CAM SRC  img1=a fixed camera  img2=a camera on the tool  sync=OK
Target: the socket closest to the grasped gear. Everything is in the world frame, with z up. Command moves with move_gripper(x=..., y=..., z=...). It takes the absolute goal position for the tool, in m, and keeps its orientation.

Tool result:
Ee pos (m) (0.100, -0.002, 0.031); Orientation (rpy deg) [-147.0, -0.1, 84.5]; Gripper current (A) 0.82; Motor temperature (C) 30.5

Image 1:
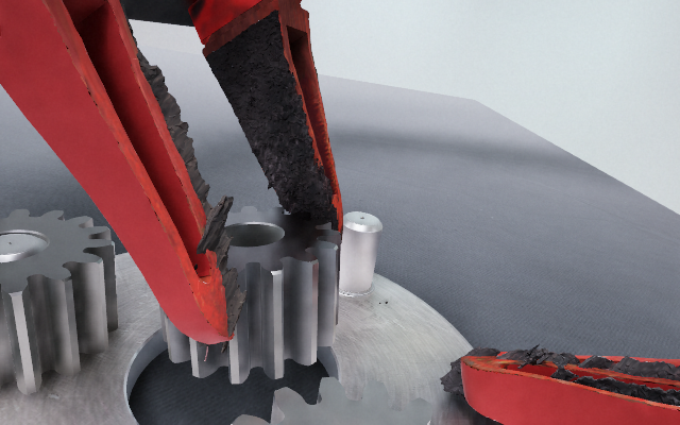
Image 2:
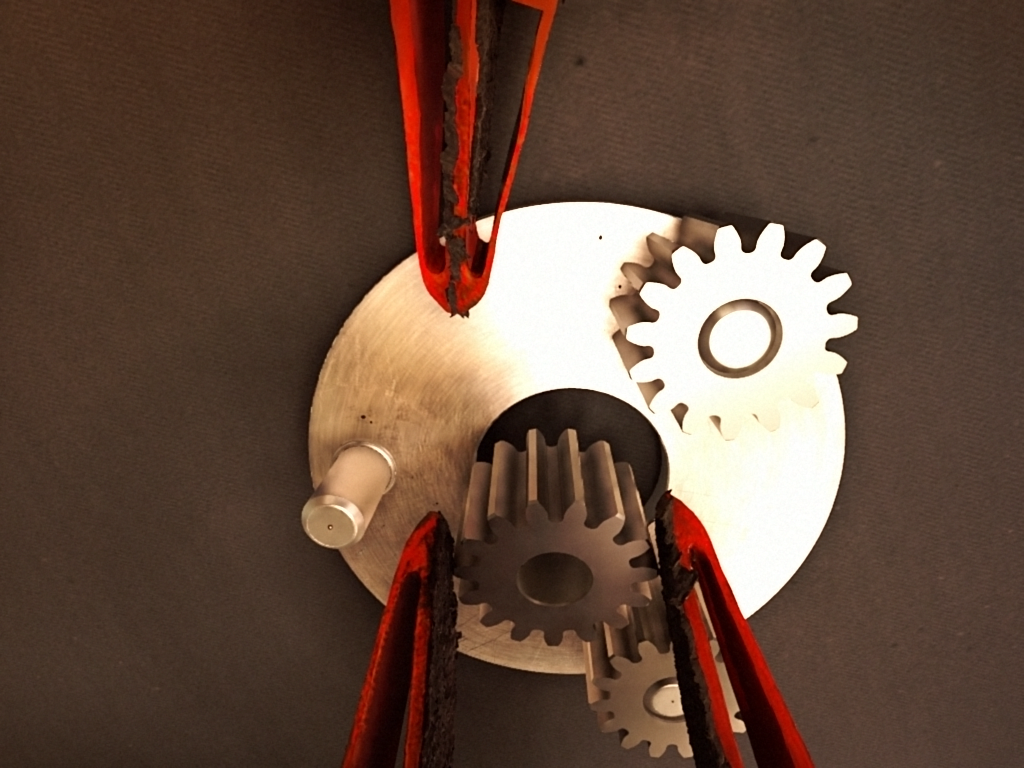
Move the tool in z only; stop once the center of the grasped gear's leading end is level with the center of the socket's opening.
move_gripper(x=0.100, y=-0.002, z=0.022)
